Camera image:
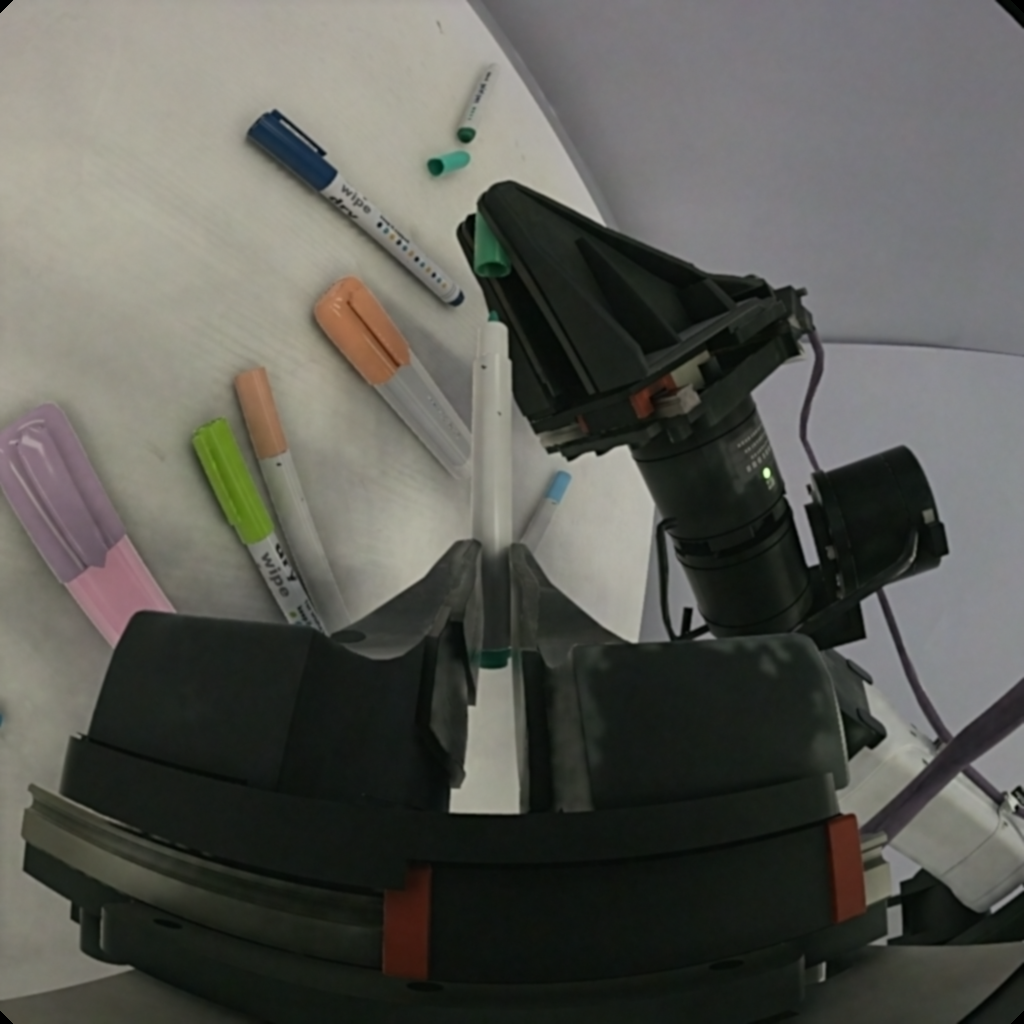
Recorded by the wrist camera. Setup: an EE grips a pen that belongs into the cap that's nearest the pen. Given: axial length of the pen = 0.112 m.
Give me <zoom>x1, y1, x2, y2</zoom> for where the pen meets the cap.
<zoom>370, 210, 590, 430</zoom>
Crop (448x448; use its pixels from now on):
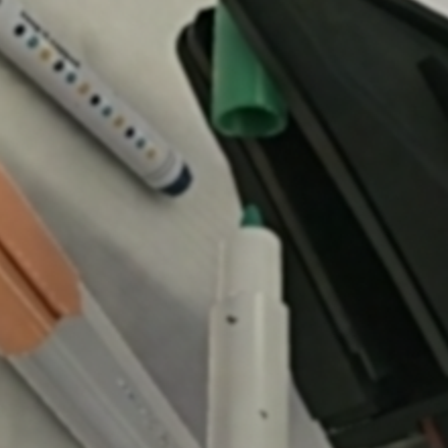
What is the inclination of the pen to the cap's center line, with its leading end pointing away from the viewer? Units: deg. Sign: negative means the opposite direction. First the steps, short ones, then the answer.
If it were straight, the pen would be seen about 65° from end-on
It's seen about 60° from end-on
Its tail end leans 65 - 60 = 5° toward the viewer, so its leading end points away from the viewer
Answer: 5
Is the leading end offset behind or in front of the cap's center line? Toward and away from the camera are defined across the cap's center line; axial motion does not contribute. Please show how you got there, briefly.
Leading end at (250, 206), cap at (249, 121)
Gap along the axis ≈ 14.3 mm
Pushed straight in, it lands at (251, 130)
Its miss has a component of 9.4 px away from the viewer
Scale that way ≈ 2.88 px/mm
Offset = 9.4 / 2.88 = 3.3 mm
Answer: Behind
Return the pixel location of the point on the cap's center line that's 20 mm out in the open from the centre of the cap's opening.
(248, 230)
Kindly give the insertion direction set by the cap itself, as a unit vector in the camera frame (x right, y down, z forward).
[0.00, -1.00, 0.03]
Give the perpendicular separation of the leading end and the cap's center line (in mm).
3.3
